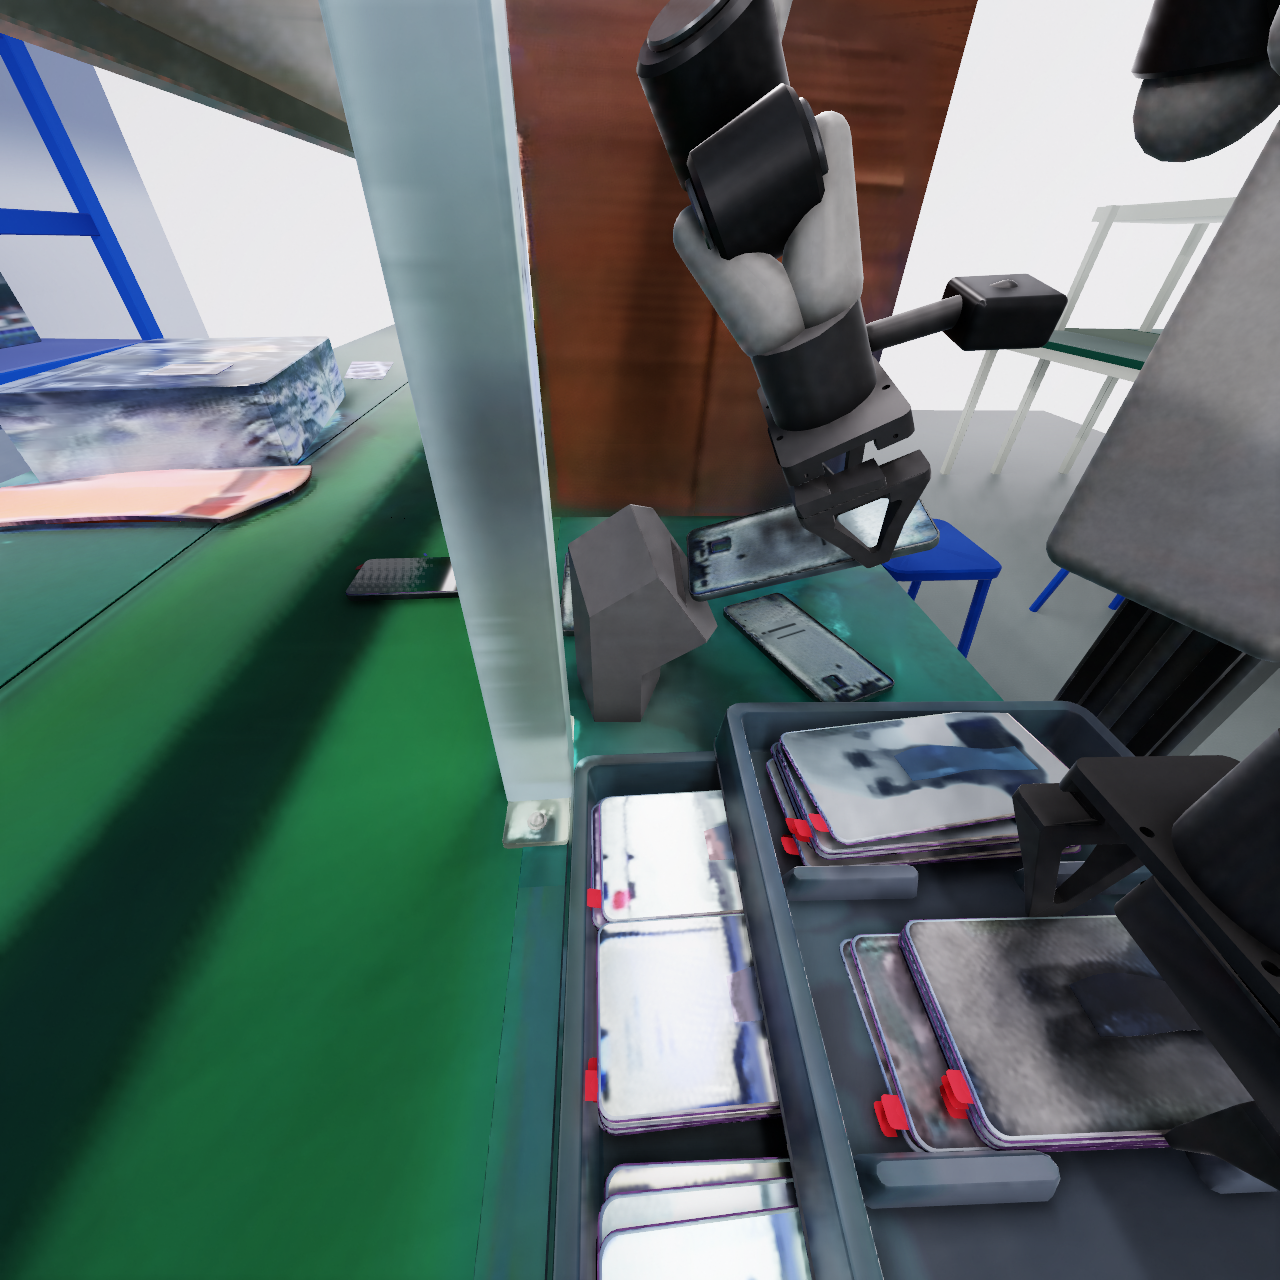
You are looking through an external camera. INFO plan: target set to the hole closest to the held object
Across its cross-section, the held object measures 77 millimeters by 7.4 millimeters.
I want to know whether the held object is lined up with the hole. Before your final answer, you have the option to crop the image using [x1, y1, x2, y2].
[570, 320, 1010, 760]
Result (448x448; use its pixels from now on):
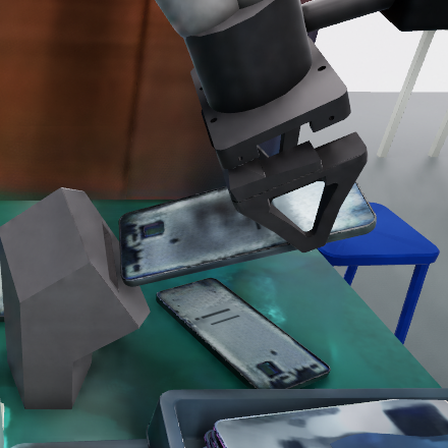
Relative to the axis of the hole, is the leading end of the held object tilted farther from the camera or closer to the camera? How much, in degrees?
1 degree closer
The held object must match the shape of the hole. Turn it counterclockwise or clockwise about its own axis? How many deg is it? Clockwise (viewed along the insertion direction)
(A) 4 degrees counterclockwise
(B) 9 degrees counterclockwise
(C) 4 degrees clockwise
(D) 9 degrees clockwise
D
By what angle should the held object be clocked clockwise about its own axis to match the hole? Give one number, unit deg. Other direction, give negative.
9
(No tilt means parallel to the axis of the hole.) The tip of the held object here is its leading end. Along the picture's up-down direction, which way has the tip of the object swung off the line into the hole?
Upward
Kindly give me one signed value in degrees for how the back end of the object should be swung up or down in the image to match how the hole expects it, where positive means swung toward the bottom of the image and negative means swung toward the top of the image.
-16°
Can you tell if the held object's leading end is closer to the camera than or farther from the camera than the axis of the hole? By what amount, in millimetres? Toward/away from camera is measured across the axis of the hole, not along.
Hard to tell from this view: probably between 7.0 mm closer and 9.0 mm farther. A closer look or another angle would help.
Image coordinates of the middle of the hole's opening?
(109, 254)
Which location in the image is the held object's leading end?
(120, 250)
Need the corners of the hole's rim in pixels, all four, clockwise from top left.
(102, 223), (110, 234), (118, 291), (109, 278)
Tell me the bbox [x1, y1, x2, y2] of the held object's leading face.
[118, 218, 123, 284]
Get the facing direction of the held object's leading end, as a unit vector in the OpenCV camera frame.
[-0.94, 0.20, 0.28]
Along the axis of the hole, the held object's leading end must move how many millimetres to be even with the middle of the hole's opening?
8.3 mm
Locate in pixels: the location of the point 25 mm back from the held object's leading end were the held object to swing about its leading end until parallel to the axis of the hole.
(150, 233)
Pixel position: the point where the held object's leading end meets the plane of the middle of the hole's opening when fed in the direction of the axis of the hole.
(111, 255)
